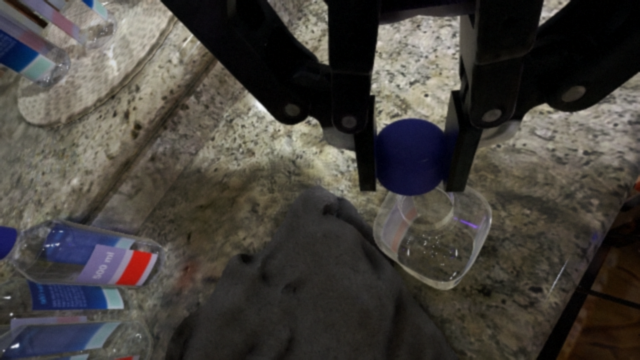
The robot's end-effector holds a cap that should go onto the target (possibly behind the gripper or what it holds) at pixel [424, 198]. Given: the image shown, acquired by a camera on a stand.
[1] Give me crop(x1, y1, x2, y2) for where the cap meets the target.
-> crop(340, 100, 500, 260)
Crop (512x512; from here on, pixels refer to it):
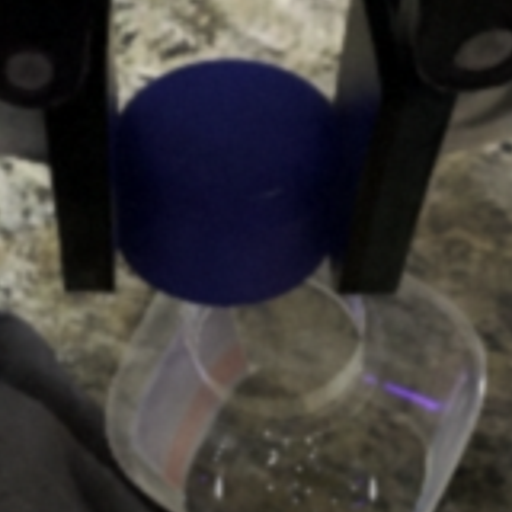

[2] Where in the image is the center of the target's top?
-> x=269, y=314

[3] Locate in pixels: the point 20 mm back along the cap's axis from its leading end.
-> x=224, y=123

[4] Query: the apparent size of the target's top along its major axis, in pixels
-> 183 px

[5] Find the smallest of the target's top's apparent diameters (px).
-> 163 px

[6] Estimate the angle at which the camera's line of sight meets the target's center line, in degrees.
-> 18.0 degrees

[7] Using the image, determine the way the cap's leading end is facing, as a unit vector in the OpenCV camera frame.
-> [0.21, 0.60, 0.77]

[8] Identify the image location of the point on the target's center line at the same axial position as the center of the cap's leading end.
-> x=266, y=296

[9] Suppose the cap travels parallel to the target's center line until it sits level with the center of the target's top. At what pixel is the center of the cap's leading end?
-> x=225, y=241

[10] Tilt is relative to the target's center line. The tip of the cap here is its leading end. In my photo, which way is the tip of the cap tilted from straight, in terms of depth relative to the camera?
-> Toward the camera

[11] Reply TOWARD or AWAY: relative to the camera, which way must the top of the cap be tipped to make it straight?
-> TOWARD

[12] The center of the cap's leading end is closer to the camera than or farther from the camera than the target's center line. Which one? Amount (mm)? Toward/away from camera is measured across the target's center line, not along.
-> Farther, 13 mm

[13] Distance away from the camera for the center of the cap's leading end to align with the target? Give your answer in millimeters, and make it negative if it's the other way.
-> -13

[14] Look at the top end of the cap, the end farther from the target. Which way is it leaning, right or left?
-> Right

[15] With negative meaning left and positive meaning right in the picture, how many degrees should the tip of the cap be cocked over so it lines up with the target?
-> 9.3°
